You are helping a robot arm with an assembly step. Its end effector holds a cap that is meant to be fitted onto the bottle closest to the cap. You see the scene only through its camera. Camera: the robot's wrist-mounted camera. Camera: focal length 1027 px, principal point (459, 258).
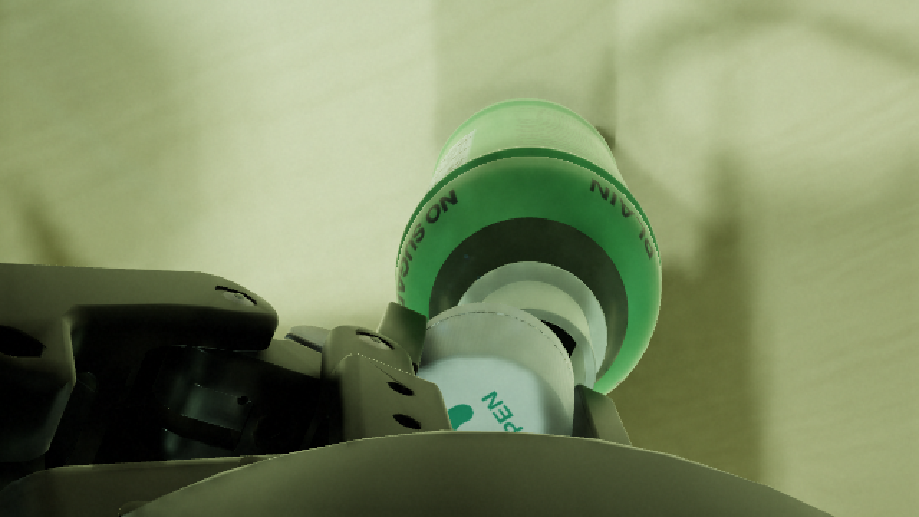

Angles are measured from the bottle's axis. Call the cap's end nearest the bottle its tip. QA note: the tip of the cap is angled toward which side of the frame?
Right

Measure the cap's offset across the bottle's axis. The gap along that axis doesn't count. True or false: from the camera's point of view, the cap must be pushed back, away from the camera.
True

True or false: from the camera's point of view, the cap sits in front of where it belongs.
True

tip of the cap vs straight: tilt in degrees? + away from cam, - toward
-5°

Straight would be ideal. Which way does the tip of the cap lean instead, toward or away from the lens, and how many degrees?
Toward the lens, 5°

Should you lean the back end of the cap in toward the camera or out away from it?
toward

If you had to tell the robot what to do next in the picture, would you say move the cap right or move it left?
I'd say move it right.
